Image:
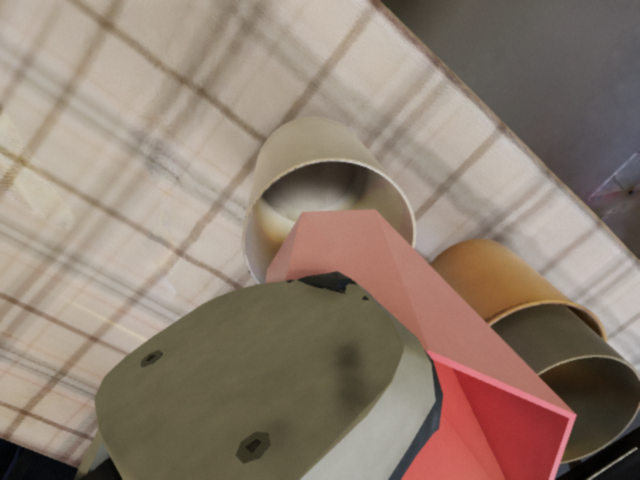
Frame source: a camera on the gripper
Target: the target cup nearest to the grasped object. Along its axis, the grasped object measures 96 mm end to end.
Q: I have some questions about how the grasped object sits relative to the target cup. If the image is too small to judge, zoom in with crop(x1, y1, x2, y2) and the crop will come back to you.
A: crop(110, 30, 460, 380)
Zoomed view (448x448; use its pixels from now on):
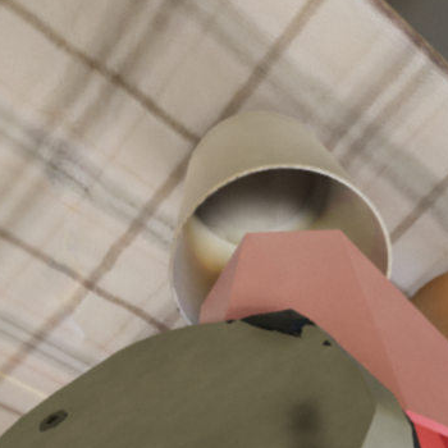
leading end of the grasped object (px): (290, 302)
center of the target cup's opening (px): (281, 272)
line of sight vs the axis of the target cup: 28.3°
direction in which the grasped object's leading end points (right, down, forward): [-0.12, -0.43, 0.90]
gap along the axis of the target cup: 14 mm
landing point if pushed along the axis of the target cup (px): (285, 282)

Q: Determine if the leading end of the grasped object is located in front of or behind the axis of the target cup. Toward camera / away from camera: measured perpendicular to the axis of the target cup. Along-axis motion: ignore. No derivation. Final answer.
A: behind

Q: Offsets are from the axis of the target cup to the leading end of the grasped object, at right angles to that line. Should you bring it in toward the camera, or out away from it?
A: In toward the camera

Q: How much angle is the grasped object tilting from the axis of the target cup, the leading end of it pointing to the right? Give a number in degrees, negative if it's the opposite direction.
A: -1.3
